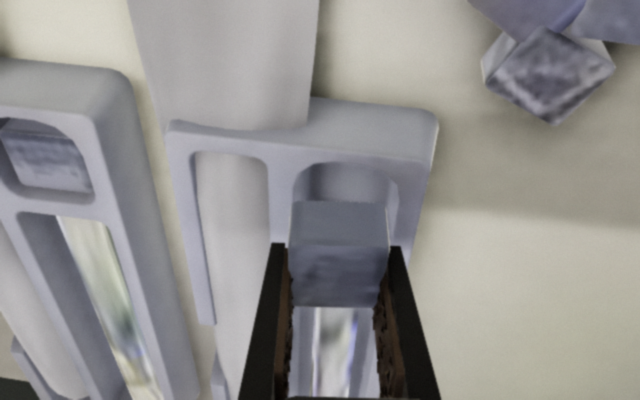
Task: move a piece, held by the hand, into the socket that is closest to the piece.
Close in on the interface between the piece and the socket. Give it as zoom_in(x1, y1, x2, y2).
zoom_in(190, 40, 550, 400)
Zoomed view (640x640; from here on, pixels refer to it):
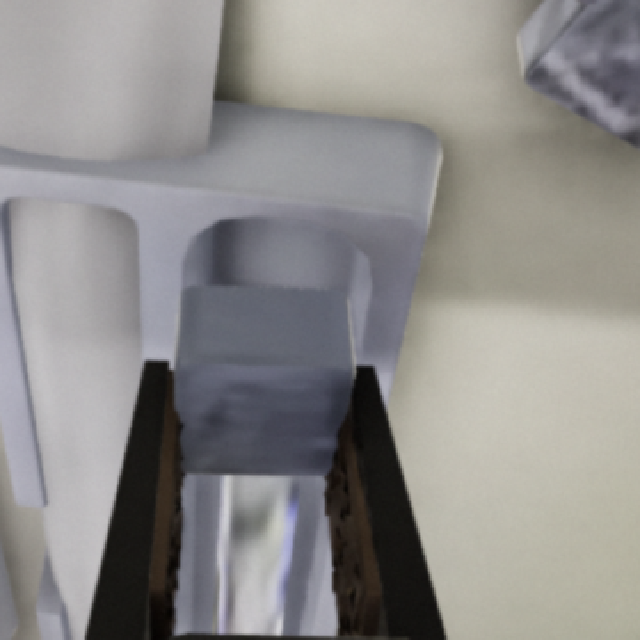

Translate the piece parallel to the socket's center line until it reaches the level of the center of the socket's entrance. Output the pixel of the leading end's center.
[275, 240]

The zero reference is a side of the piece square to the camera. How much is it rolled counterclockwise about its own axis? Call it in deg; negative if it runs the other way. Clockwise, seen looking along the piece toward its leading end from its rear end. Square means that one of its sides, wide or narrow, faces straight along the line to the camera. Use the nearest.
-4

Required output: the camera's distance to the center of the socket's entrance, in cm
20.0 cm

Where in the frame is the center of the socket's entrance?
[274, 303]

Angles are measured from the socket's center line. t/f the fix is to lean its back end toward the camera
true

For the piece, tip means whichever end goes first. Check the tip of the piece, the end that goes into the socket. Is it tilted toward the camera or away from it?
Toward the camera

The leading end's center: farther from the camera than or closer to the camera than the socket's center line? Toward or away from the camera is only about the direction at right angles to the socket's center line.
Closer

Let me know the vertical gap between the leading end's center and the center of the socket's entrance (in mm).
27.6 mm

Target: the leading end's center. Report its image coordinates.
[259, 342]

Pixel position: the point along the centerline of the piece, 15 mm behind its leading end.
[260, 414]

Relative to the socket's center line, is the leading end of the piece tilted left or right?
Left

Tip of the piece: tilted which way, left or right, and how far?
8° to the left

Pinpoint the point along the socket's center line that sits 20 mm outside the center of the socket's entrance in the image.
[263, 376]
